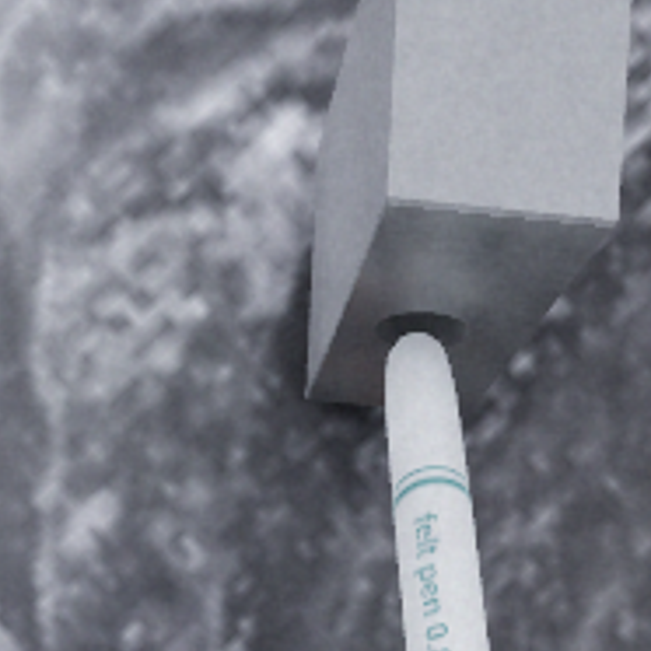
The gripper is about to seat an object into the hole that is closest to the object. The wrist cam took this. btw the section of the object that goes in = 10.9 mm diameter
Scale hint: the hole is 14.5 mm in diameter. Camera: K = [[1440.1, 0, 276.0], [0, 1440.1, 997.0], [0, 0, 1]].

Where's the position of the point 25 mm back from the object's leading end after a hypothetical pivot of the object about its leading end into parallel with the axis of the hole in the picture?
(405, 516)
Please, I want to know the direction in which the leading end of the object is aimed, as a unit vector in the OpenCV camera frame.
[-0.04, -0.90, 0.43]
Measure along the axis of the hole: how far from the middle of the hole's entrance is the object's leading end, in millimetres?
3.3 mm
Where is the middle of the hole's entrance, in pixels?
(421, 331)
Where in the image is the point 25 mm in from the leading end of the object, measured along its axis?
(428, 469)
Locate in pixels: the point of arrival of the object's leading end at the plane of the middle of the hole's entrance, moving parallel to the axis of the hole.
(416, 324)
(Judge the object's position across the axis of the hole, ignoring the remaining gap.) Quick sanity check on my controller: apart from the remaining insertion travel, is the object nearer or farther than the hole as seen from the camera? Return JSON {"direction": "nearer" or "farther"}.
{"direction": "nearer"}
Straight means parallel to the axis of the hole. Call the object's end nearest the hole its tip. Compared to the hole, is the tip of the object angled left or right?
Left.
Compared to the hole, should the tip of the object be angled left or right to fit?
Right.
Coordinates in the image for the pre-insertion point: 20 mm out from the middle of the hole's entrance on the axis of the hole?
(414, 465)
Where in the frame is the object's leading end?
(414, 347)
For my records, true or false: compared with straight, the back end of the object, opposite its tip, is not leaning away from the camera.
True
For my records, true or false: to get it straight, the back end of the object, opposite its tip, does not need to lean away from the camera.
False
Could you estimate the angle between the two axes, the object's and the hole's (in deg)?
31
